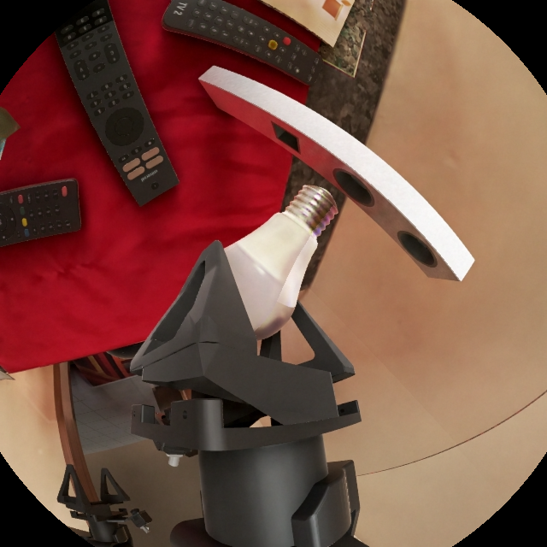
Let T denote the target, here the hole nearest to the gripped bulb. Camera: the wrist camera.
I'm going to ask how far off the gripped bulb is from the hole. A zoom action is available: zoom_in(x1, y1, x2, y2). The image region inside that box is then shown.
zoom_in(180, 90, 430, 340)
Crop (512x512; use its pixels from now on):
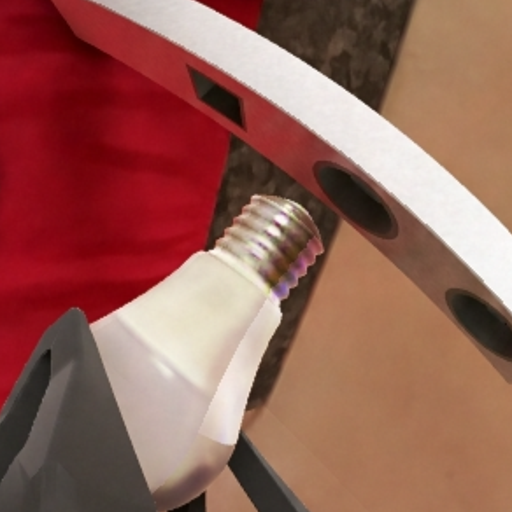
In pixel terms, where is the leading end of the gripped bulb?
(299,209)
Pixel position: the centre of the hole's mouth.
(354,200)
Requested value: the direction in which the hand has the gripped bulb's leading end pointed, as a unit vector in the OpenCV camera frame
[0.61, -0.78, -0.14]
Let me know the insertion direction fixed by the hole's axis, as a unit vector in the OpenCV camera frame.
[0.66, -0.73, -0.14]
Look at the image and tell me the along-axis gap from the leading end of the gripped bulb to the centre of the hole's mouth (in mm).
15 mm
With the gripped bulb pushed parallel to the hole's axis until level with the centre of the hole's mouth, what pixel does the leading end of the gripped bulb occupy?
(330,175)
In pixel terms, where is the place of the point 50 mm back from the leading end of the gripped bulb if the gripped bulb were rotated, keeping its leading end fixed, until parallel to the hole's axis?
(185,334)
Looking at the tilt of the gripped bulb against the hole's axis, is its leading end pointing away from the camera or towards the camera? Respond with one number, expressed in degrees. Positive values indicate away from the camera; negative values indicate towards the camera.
0.2
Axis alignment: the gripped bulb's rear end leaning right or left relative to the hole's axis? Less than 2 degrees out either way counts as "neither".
Right
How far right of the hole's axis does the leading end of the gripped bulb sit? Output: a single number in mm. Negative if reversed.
-10
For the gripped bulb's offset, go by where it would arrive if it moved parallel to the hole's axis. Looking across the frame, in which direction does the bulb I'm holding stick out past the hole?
To the left.
